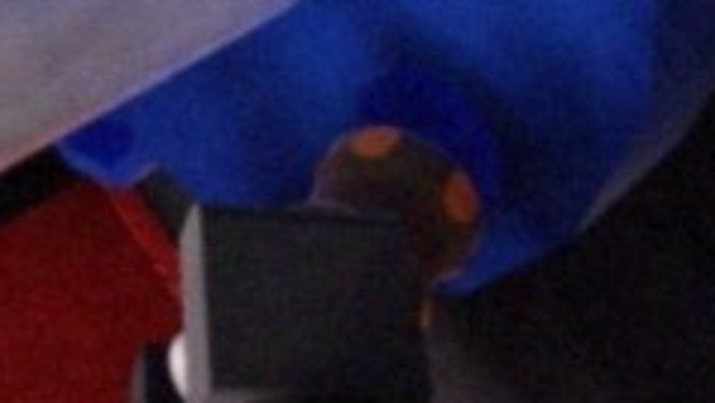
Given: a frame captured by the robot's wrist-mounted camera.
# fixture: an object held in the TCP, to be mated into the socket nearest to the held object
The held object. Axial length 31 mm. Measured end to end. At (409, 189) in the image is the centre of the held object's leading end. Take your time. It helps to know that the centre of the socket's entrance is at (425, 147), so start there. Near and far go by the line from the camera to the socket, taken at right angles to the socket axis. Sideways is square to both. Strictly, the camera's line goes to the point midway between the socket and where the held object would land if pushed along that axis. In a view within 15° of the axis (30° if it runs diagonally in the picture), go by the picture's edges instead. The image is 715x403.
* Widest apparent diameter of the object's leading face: 174 px
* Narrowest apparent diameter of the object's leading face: 111 px
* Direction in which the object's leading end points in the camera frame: [0.49, -0.57, 0.65]
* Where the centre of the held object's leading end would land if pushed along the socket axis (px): (445, 161)
